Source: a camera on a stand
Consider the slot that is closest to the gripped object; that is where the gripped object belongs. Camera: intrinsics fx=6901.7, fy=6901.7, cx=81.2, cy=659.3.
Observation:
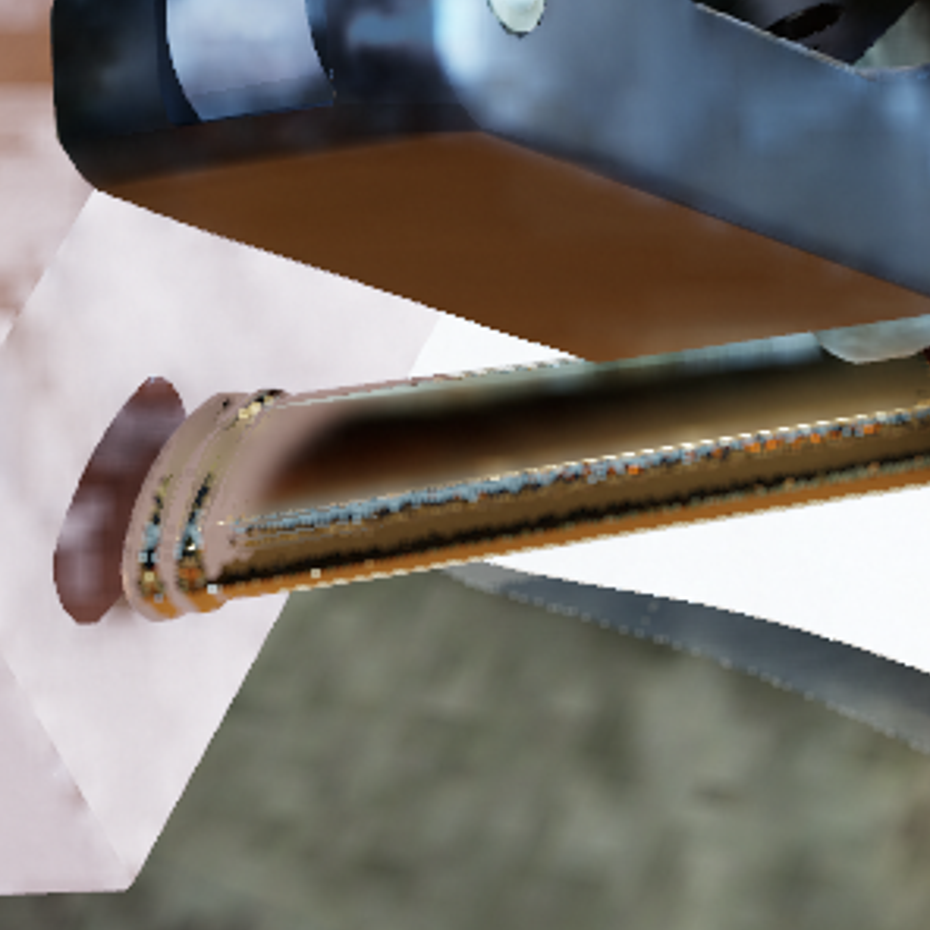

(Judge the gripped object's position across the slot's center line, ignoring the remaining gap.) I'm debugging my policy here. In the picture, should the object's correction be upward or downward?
Upward
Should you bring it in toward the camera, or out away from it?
In toward the camera
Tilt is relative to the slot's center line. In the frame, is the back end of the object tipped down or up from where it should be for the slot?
up
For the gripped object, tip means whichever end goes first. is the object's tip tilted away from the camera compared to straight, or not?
yes
